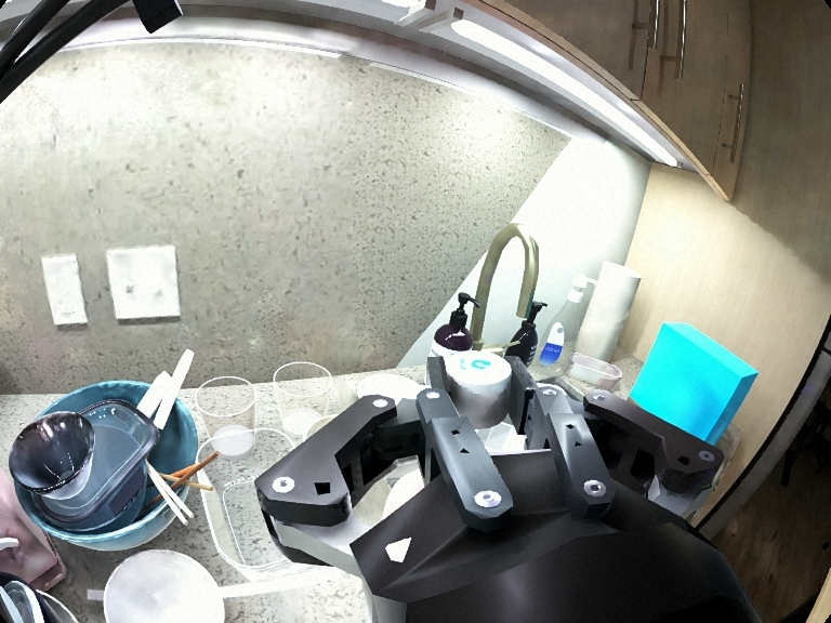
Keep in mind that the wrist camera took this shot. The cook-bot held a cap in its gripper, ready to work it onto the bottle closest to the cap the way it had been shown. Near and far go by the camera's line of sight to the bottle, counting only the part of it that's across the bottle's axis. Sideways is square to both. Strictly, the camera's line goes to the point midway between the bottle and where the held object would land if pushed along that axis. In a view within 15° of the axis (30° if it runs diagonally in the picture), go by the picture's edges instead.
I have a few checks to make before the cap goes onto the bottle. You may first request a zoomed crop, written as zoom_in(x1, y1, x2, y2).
zoom_in(380, 350, 600, 570)
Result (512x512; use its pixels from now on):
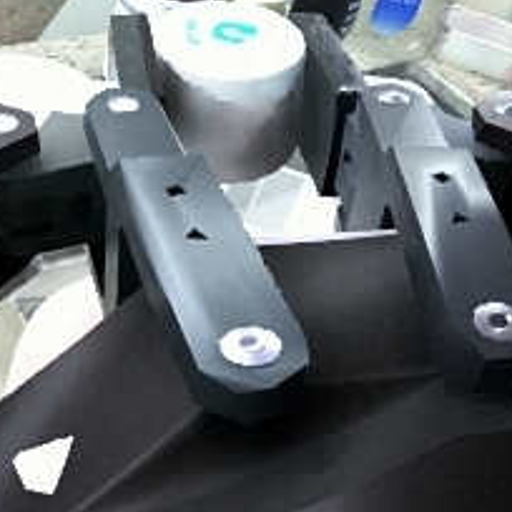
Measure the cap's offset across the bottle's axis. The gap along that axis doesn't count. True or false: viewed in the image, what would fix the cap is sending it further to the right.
True
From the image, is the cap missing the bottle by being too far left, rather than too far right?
Yes
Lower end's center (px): x=217, y=134
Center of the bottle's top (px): x=278, y=202
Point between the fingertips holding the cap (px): x=214, y=58
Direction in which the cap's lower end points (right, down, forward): [-0.02, 0.93, 0.36]
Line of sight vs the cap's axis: 54°
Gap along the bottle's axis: 14.2 mm
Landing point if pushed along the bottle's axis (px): x=200, y=185
